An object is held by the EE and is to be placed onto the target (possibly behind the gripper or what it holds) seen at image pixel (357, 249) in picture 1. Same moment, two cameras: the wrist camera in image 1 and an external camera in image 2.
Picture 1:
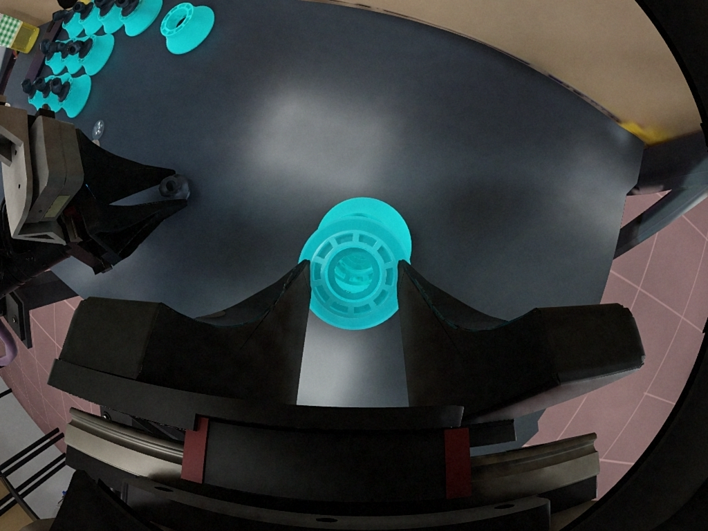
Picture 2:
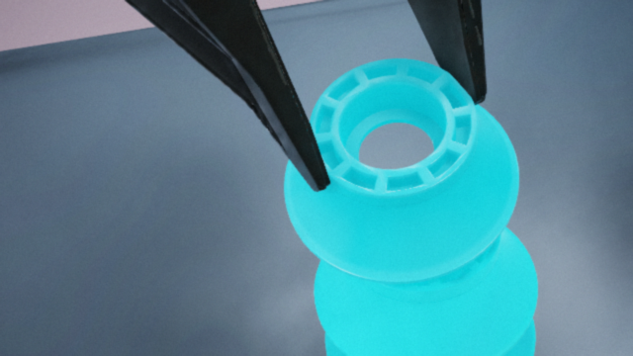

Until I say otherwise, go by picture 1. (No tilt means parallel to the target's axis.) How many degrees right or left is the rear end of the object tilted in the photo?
7° right.
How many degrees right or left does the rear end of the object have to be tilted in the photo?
7° left.
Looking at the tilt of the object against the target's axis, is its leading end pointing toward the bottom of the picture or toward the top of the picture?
Down
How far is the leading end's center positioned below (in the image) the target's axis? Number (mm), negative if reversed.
12.2
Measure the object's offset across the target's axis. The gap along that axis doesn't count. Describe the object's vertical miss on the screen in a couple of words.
Too far down
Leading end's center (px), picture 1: (354, 273)
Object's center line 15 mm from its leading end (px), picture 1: (353, 273)
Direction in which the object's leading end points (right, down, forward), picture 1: [0.02, 0.00, 1.00]
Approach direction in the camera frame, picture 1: [0.13, -0.14, 0.98]
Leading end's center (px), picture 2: (400, 179)
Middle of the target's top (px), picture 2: (420, 227)
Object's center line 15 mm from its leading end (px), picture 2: (395, 147)
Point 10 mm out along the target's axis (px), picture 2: (419, 202)
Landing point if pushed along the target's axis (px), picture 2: (401, 197)
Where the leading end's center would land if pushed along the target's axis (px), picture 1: (355, 271)
